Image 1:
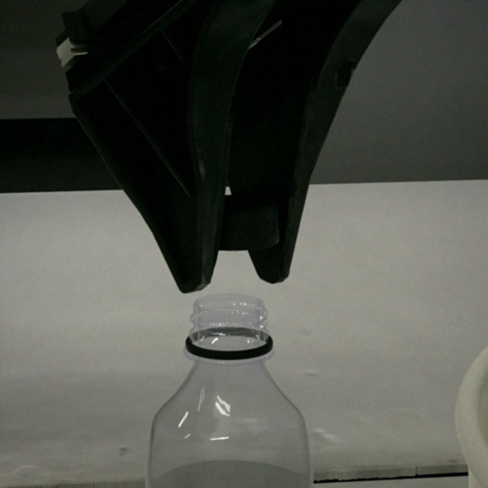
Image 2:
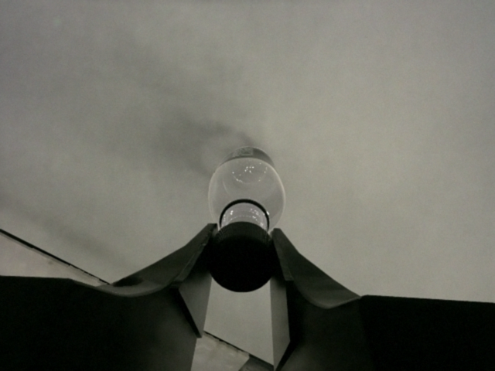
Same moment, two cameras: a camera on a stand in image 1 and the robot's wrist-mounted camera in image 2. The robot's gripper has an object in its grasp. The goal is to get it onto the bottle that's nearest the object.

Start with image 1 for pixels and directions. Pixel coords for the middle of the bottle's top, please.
(228, 302)
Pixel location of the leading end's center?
(235, 241)
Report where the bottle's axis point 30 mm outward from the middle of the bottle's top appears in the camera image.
(228, 218)
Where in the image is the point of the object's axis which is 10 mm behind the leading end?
(234, 213)
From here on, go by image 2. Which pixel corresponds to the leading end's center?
(242, 248)
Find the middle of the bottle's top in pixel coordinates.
(243, 234)
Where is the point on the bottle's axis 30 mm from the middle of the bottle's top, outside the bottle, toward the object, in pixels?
(241, 264)
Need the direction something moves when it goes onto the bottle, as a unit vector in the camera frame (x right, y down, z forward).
[0.02, -0.30, 0.95]
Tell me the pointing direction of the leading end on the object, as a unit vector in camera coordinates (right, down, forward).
[0.03, -0.34, 0.94]
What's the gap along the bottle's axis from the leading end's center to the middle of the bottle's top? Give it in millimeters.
23 mm
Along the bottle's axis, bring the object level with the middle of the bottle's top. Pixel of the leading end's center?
(244, 228)
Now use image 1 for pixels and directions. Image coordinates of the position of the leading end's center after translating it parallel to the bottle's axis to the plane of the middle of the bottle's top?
(235, 305)
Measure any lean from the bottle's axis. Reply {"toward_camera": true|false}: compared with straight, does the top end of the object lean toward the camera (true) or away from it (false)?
{"toward_camera": false}
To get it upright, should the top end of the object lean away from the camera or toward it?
toward
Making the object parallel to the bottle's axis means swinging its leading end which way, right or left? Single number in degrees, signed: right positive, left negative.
-1
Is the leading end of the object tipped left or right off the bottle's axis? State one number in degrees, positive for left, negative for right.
-1
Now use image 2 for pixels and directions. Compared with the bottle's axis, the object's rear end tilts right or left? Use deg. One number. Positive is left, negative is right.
1
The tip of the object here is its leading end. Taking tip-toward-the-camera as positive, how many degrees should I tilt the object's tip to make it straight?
-2 degrees
